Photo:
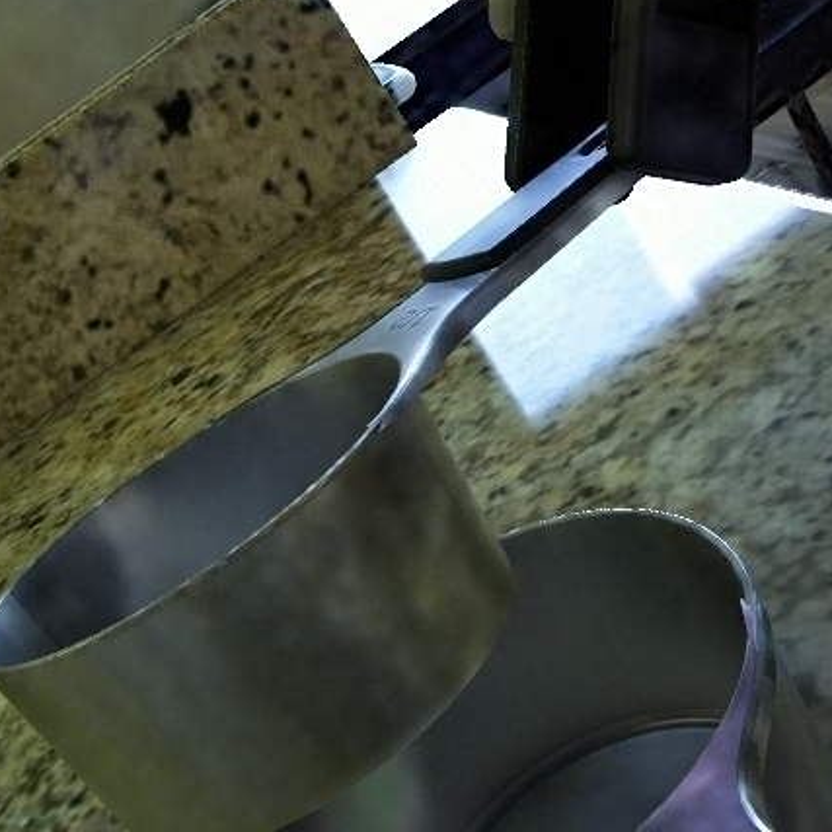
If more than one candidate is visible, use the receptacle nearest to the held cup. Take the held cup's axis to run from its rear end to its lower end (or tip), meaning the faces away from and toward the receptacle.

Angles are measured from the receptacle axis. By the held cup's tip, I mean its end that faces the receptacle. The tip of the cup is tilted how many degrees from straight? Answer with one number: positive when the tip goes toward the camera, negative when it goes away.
+8°
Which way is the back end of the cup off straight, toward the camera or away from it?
Away from the camera, by 8°.
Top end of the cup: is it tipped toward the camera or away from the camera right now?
away
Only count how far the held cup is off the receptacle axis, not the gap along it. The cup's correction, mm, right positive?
18.0 mm
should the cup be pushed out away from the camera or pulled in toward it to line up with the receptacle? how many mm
pushed out away from the camera, 4.8 mm
